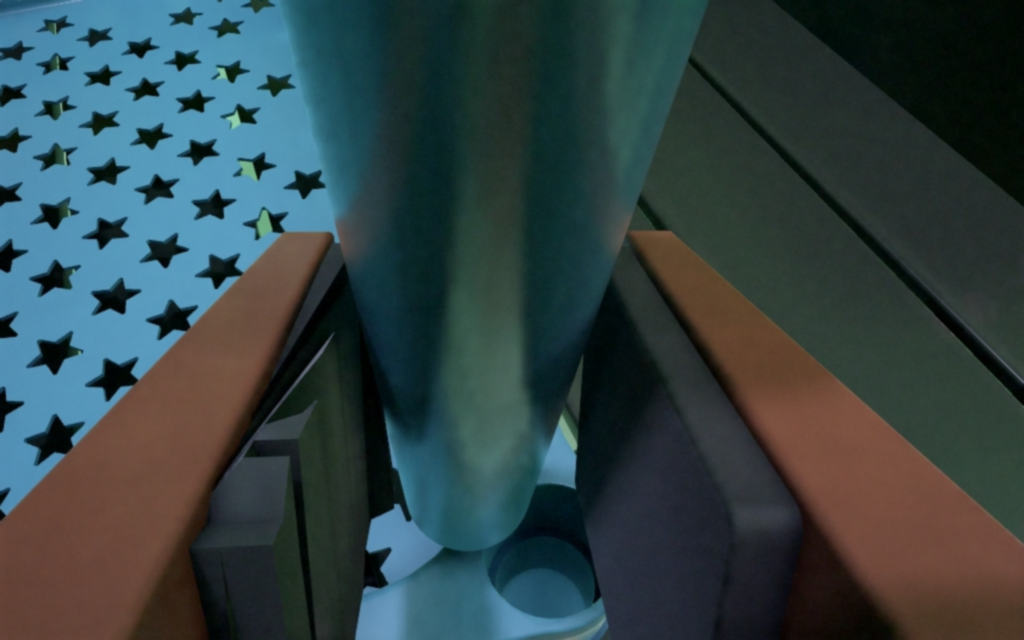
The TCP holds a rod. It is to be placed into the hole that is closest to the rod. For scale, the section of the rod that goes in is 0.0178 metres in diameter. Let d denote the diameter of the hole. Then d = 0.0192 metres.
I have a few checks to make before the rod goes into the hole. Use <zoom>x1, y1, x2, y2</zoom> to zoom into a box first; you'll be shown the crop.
<zoom>190, 30, 800, 640</zoom>
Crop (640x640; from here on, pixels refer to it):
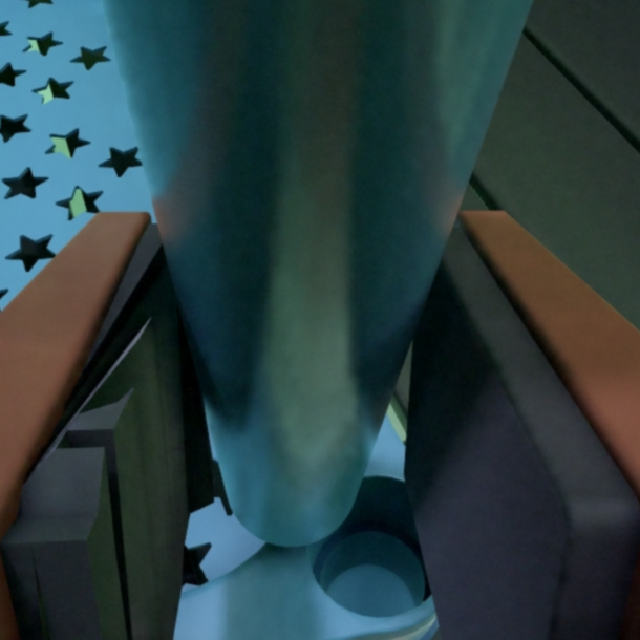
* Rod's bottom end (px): [291, 482]
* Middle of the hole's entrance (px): [377, 542]
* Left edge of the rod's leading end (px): [226, 481]
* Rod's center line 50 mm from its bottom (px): [301, 285]
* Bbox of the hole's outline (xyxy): [306, 476, 448, 616]
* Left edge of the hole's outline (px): [306, 542]
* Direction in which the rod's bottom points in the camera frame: [-0.07, 0.51, 0.86]
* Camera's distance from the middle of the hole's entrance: 10.9 cm
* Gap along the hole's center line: 6.2 mm
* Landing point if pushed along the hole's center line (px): [293, 500]
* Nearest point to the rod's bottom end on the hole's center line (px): [379, 525]
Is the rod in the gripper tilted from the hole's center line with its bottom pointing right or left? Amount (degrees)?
Left, 4 degrees
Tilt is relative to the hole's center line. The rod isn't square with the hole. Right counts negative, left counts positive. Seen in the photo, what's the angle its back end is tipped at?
-4°
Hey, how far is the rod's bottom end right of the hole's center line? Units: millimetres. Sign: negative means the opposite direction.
-11.7
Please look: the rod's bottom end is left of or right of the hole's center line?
Left
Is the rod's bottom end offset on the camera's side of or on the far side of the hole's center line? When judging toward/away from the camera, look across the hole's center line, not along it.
Far side
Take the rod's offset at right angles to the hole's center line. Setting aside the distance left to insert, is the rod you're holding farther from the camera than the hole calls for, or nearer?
Farther
